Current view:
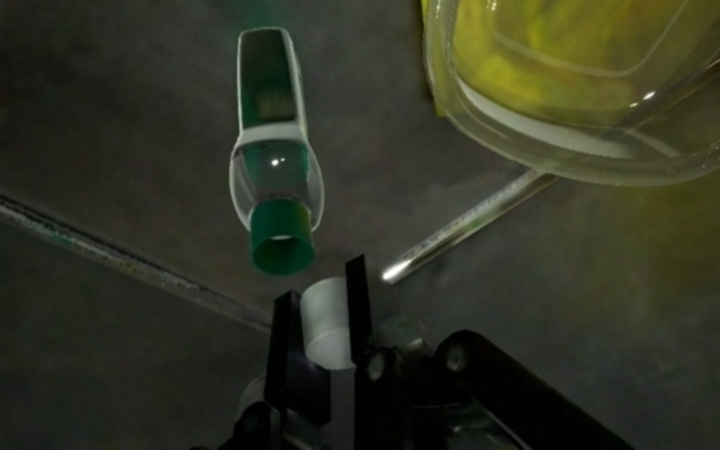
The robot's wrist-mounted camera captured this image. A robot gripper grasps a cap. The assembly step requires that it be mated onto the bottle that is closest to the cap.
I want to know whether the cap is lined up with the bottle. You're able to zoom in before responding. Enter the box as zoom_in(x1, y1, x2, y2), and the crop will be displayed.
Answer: zoom_in(200, 190, 460, 450)
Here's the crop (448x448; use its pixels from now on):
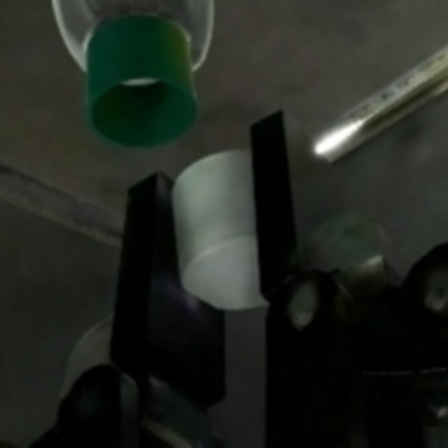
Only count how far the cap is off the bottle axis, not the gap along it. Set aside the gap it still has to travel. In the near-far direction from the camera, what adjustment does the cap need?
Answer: Move it nearer the camera.
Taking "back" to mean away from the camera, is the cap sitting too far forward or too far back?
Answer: too far back
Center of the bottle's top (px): (142, 113)
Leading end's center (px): (233, 188)
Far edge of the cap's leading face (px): (235, 223)
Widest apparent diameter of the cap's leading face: 123 px
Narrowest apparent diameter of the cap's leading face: 74 px
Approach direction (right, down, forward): [-0.17, -0.70, 0.70]
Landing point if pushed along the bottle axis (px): (225, 140)
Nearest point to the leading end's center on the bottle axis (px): (145, 163)
